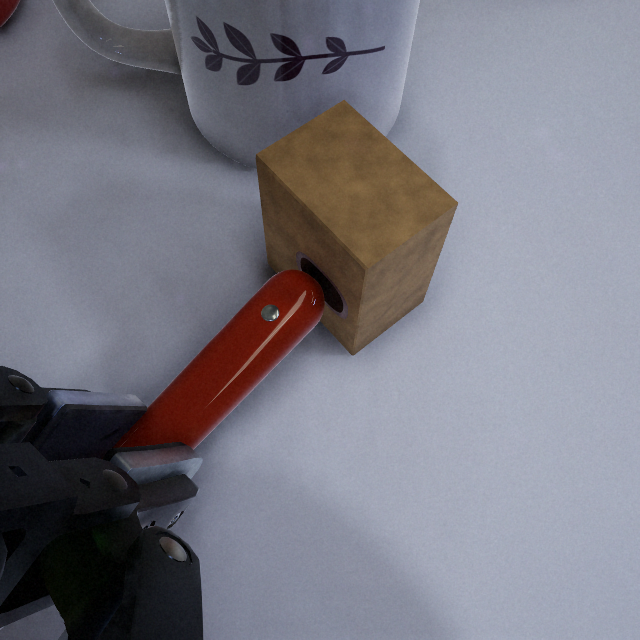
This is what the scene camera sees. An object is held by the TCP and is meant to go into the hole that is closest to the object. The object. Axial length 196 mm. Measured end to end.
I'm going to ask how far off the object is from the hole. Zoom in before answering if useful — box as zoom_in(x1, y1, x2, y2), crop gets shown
zoom_in(20, 150, 350, 480)
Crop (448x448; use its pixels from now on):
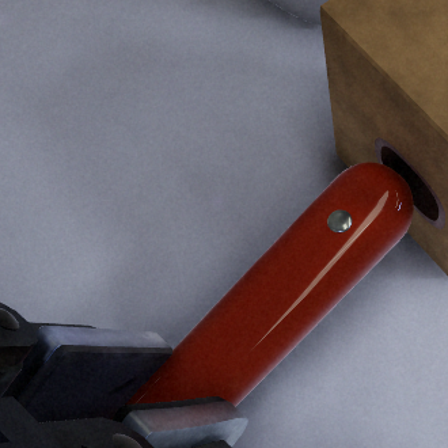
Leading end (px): [398, 176]
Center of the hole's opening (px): [409, 183]
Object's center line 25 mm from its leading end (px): [315, 263]
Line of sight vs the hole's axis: 71°
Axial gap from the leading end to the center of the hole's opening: 1.7 mm
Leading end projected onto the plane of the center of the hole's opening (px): [405, 172]
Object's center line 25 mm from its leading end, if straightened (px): [300, 246]

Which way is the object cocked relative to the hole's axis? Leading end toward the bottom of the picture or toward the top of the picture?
Up

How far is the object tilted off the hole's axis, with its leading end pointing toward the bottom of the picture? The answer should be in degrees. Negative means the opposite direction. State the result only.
-10

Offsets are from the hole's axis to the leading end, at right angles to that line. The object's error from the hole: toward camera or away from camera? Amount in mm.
Toward camera, 2.1 mm.
